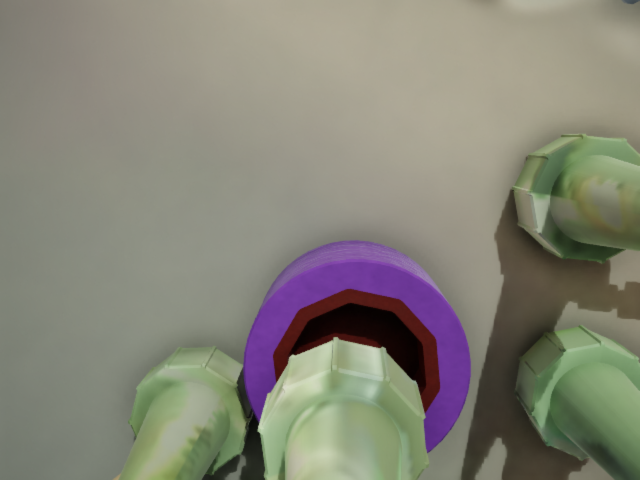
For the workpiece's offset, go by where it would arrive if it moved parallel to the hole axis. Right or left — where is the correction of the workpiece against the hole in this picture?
Right
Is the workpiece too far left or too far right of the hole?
left
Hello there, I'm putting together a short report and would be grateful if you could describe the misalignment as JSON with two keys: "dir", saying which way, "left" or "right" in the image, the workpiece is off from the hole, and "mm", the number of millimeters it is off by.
{"dir": "left", "mm": 3.3}
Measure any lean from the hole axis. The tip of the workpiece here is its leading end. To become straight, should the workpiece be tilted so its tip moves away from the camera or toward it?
It should be tilted so its tip moves away from the camera.
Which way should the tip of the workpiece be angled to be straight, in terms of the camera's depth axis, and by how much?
Away from the camera, 2.7°
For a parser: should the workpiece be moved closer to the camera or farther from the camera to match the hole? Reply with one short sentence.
It should be moved closer to the camera.
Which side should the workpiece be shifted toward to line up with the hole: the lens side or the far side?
the lens side
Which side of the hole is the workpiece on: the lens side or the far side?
the far side
